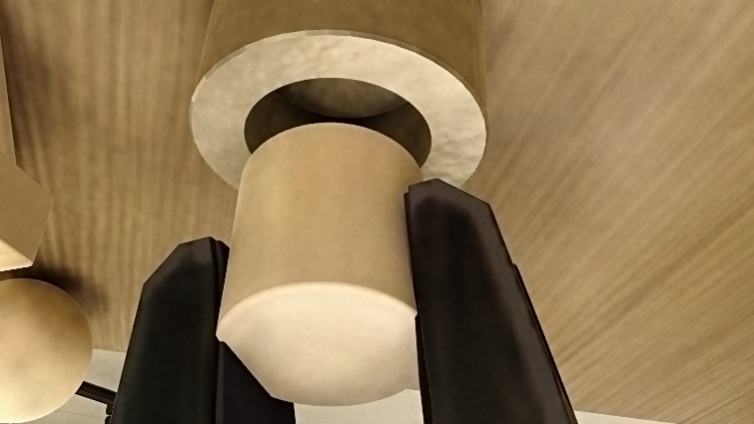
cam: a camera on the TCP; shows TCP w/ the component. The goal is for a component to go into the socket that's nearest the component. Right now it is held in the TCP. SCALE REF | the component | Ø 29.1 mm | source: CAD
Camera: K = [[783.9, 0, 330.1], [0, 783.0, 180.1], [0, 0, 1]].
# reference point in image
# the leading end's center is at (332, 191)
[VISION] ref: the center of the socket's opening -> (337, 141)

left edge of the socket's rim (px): (243, 133)
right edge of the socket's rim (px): (430, 149)
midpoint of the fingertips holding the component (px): (328, 246)
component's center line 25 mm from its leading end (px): (326, 322)
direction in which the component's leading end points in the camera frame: [0.03, -0.71, 0.71]
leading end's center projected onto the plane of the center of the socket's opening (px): (335, 149)
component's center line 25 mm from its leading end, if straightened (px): (319, 337)
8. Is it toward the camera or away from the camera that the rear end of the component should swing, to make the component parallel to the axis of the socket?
away
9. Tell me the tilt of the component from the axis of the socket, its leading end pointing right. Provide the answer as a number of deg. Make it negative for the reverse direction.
-2
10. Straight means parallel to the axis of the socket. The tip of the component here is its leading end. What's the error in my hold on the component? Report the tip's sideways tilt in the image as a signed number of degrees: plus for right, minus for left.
-2°
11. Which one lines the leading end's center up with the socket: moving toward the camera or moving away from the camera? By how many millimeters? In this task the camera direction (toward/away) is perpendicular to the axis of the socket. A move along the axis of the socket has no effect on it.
toward, 2.2 mm
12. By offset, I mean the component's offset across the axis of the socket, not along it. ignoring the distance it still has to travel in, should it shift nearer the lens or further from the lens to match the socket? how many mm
nearer the lens, 2.2 mm
